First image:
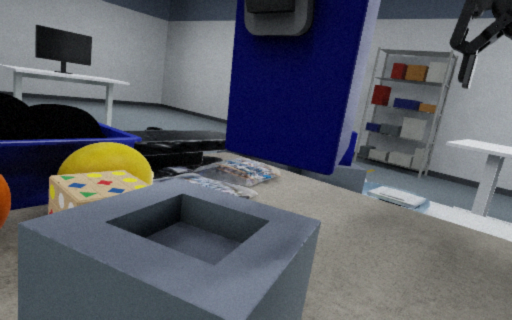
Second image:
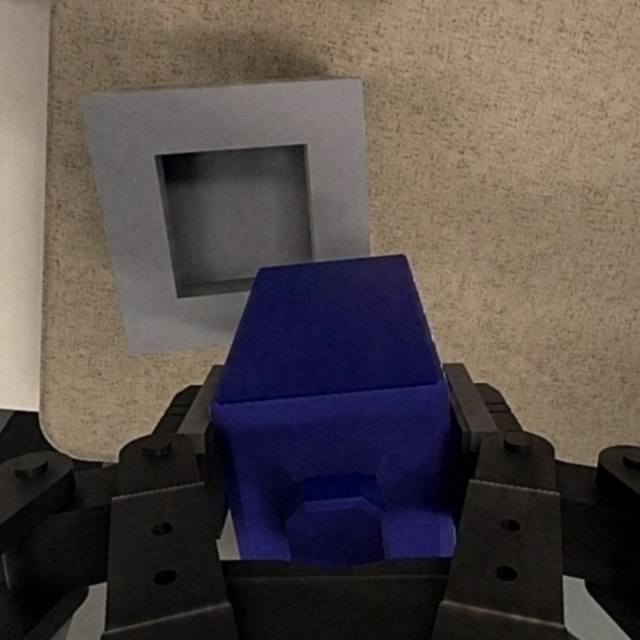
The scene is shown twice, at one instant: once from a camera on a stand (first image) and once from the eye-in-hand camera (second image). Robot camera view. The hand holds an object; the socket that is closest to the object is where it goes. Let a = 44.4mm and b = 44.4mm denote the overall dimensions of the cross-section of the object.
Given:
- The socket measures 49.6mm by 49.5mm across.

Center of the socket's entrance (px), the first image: (195, 221)
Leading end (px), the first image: (291, 148)
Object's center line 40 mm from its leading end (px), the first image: (306, 54)
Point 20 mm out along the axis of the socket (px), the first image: (200, 176)
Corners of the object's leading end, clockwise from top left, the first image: (223, 150), (263, 129), (348, 147), (331, 177)
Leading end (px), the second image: (339, 327)
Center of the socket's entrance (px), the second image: (240, 222)
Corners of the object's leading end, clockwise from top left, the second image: (257, 266), (406, 252), (415, 384), (278, 397)
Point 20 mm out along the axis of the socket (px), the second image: (240, 237)
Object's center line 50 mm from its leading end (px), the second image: (339, 415)
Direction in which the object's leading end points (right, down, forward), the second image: [-0.02, -0.36, 0.93]
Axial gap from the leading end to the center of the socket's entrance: 34.7 mm
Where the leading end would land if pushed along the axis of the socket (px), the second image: (326, 291)
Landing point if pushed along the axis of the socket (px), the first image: (278, 221)
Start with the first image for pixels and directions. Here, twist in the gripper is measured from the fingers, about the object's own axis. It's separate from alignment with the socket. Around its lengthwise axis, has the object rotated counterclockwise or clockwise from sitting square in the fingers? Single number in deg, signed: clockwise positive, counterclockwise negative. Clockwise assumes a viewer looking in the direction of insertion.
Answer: -6
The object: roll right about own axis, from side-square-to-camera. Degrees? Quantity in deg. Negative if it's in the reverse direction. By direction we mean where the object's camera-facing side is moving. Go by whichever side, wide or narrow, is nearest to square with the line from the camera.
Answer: -15
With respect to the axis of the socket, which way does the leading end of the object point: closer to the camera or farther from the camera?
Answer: Farther
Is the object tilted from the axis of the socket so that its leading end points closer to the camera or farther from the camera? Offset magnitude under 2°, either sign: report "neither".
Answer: Farther
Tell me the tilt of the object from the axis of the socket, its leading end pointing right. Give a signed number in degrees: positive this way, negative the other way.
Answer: +2
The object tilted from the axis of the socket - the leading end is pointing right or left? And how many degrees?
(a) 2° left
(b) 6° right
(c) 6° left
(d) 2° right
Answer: d
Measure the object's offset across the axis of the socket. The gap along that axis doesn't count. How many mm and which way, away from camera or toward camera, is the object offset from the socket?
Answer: 13.7 mm away from the camera.
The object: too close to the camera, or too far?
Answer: Too far
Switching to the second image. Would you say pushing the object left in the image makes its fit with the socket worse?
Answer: No
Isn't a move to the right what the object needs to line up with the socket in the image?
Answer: No
